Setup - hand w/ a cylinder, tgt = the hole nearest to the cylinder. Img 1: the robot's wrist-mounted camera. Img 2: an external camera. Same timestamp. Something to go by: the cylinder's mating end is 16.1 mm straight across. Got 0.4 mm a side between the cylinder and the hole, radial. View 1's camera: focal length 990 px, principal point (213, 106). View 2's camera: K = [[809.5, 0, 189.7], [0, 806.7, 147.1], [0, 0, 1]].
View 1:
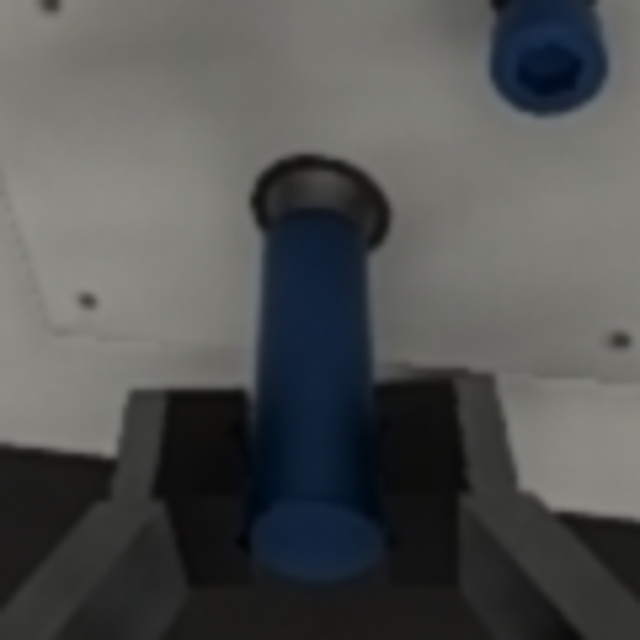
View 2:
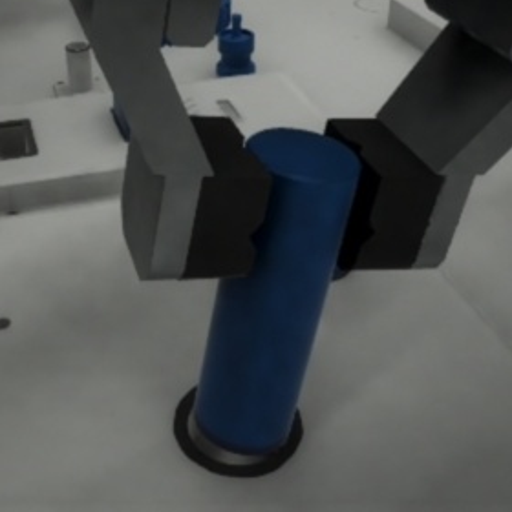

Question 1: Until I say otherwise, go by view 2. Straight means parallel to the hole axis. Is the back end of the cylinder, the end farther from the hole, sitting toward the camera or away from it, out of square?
Away from it

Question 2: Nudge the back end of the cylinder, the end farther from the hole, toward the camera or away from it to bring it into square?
Toward the camera

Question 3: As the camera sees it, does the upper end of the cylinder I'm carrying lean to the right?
Yes

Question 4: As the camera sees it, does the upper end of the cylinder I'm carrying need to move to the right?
No

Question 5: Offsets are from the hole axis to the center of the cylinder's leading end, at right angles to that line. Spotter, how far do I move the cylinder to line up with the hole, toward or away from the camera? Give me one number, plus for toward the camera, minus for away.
-3 mm
